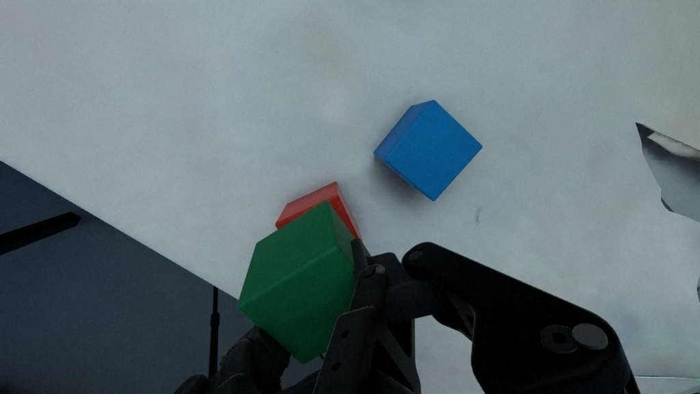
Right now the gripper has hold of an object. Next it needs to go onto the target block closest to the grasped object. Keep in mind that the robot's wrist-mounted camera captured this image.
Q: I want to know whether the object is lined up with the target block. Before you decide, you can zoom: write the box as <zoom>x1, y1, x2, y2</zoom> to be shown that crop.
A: <zoom>170, 120, 380, 330</zoom>
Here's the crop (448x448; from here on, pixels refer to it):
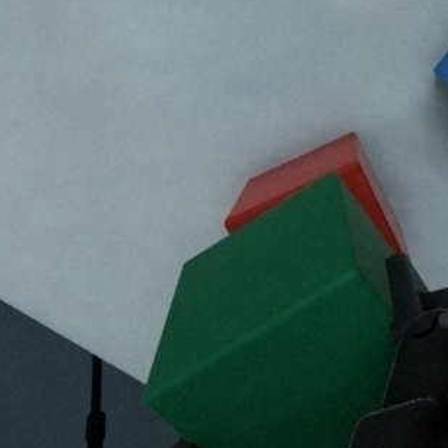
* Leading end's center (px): [307, 276]
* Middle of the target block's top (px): [322, 254]
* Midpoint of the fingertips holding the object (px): [327, 332]
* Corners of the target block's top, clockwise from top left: [220, 223], [357, 160], [418, 284], [290, 341]
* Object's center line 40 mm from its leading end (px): [313, 376]
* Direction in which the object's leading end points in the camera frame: [-0.16, -0.38, 0.91]
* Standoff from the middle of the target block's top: 25.7 mm
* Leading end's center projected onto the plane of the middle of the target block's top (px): [311, 241]

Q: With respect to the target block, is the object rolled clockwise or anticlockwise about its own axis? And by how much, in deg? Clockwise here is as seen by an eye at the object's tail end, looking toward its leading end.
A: Anticlockwise, 7°

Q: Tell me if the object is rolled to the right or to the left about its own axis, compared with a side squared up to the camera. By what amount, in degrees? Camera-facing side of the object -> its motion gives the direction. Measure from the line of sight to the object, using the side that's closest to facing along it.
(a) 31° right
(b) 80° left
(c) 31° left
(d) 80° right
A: c

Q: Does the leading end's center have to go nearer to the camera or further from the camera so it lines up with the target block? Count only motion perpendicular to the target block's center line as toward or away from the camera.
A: Further

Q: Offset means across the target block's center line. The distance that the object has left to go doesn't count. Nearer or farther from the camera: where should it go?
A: farther

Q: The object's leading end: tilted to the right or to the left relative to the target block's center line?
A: Left

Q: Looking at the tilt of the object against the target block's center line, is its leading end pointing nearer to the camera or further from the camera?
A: Nearer
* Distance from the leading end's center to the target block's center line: 6.2 mm
